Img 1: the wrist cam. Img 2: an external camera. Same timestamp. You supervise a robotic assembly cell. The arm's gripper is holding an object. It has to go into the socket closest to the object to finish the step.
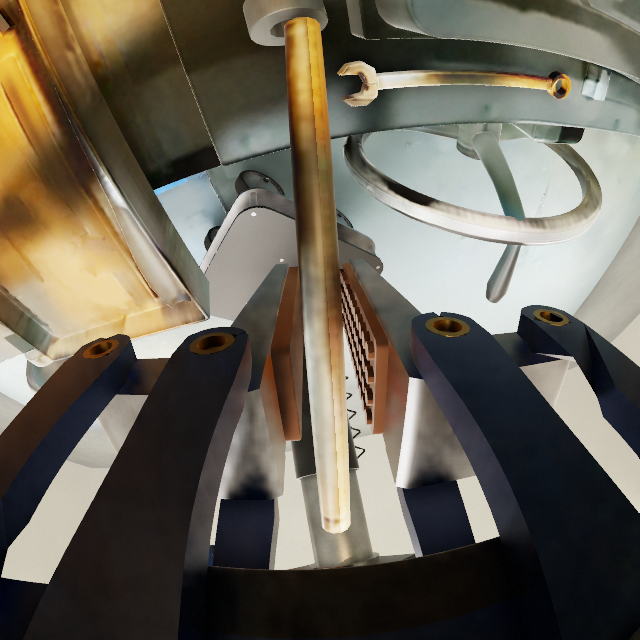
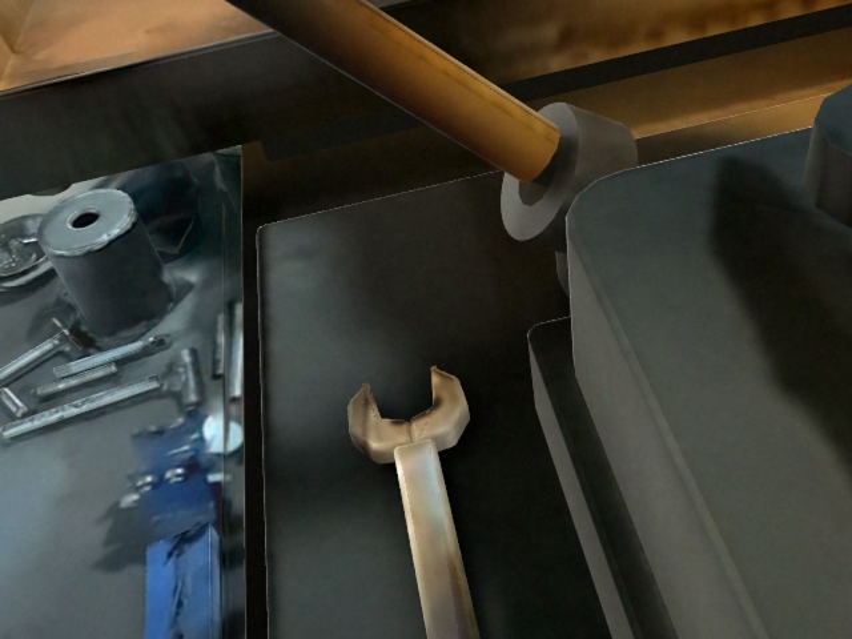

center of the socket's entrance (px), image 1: (289, 28)
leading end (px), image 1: (302, 27)
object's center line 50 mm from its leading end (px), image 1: (310, 146)
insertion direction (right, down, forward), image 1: [-0.23, -0.90, -0.37]
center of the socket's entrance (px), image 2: (537, 171)
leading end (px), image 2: (539, 154)
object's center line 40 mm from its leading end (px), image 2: (368, 46)
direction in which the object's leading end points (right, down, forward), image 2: [0.83, 0.42, 0.37]
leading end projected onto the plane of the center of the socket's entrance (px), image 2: (556, 159)
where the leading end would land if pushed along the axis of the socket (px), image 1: (299, 19)

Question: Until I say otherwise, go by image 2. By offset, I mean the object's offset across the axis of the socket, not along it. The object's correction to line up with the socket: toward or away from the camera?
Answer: Away

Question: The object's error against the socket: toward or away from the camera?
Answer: Toward

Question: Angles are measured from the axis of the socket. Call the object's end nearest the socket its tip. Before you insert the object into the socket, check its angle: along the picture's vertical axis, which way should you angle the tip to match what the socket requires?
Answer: Up

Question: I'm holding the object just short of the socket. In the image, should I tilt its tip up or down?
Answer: Up

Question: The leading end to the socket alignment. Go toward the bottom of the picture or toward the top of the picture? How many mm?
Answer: down, 3.5 mm

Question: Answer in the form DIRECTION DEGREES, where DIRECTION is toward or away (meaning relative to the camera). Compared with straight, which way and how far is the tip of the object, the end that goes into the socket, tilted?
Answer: toward 4.6

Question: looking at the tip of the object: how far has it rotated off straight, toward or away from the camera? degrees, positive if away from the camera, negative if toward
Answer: -4.6°

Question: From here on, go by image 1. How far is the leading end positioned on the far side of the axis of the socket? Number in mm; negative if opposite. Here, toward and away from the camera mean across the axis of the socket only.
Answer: -5.3
